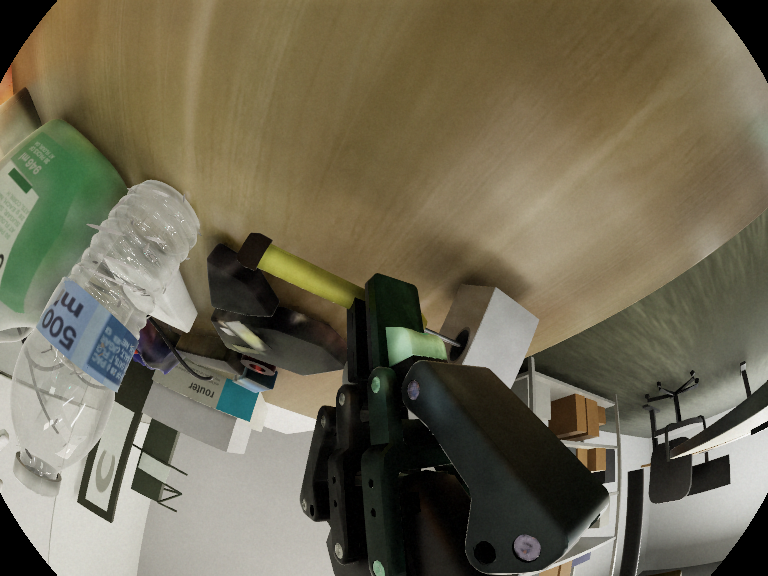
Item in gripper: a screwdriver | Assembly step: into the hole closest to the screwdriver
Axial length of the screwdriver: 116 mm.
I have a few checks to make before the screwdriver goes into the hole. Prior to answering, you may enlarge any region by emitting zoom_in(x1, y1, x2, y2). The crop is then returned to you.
zoom_in(410, 300, 510, 400)
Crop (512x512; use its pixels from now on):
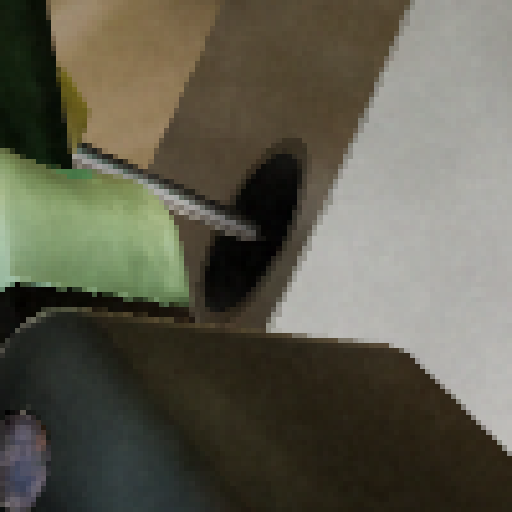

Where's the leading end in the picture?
(265, 236)

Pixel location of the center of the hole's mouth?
(251, 232)

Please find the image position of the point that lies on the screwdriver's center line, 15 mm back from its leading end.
(162, 191)

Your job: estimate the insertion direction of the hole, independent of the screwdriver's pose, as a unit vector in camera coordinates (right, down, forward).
[0.82, 0.45, 0.36]

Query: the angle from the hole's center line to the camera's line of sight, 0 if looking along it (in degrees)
50.8

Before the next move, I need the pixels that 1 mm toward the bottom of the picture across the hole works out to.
9.6

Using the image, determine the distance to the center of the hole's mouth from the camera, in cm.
16.3 cm

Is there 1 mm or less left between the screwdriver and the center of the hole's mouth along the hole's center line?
yes

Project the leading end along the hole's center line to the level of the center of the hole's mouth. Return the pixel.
(266, 237)

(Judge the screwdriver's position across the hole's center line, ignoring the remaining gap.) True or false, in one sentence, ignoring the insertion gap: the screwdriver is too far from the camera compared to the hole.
False, it is not too far from the camera.
